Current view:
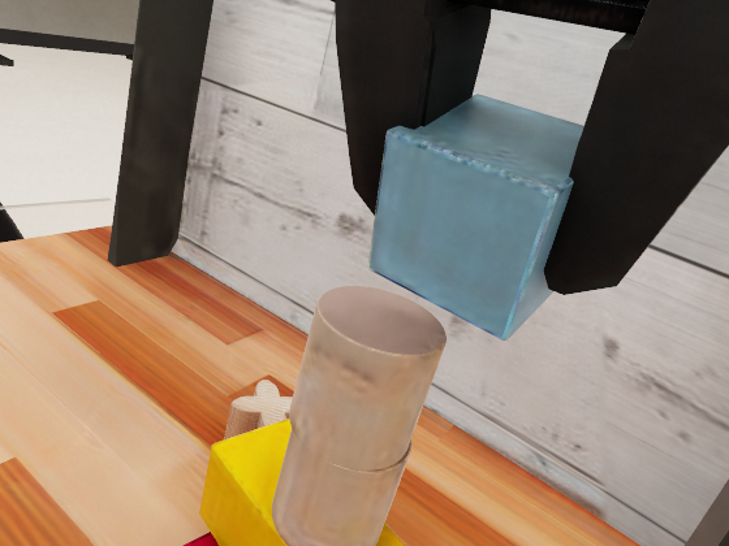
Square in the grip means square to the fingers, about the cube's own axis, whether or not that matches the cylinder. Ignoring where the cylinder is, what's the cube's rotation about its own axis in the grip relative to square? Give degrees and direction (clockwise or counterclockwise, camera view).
7.5° clockwise

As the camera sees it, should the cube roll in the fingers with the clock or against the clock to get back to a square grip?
against the clock

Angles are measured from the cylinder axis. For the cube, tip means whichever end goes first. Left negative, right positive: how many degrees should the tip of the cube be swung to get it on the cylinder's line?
-5.1°

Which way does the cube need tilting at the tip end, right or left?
Left

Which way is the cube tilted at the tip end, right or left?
Right

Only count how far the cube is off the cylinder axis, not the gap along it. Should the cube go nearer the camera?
No

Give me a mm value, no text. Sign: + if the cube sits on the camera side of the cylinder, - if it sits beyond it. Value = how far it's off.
5

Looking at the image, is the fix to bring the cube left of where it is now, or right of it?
The fix is to bring it left.

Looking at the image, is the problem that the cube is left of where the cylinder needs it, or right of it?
It's right of it.

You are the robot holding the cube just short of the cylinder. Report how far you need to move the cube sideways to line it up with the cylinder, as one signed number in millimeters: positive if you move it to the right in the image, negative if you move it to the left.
-14 mm

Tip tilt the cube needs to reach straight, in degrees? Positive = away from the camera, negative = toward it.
-13.1°
